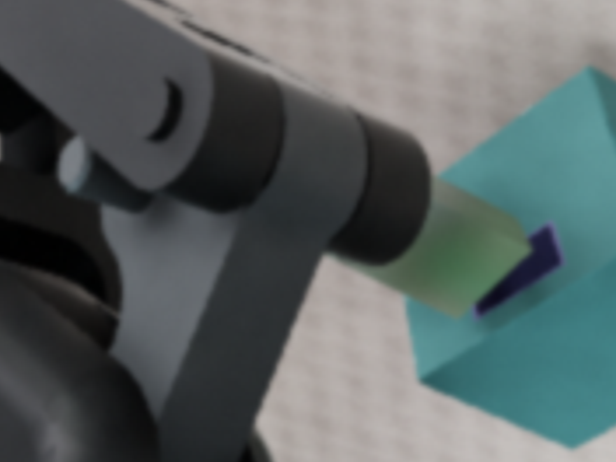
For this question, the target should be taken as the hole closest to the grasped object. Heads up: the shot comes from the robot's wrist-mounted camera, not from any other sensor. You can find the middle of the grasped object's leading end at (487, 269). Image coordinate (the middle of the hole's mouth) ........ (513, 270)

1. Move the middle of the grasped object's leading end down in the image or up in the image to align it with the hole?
Up
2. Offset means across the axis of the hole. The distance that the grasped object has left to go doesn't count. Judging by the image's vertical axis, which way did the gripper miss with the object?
Down
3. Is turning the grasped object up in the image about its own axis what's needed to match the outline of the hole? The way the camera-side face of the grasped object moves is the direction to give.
No
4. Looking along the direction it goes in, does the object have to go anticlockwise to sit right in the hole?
No
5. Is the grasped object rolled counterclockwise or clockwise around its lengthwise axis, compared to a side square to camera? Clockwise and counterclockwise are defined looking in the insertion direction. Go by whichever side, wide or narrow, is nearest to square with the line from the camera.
Clockwise
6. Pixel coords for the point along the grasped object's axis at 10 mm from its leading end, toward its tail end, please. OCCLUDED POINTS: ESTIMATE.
(449, 250)
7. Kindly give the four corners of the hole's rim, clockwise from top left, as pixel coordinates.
(468, 277), (549, 223), (561, 264), (477, 317)
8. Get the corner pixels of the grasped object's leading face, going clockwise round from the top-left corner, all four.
(445, 287), (517, 217), (532, 250), (458, 320)
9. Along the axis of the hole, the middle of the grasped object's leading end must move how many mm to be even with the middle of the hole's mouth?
4.5 mm
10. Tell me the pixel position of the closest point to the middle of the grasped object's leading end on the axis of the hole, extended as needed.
(496, 262)
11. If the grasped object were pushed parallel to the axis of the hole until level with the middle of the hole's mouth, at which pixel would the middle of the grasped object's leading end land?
(504, 277)
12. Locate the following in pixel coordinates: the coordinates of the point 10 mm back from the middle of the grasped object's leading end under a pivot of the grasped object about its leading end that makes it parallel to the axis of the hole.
(449, 250)
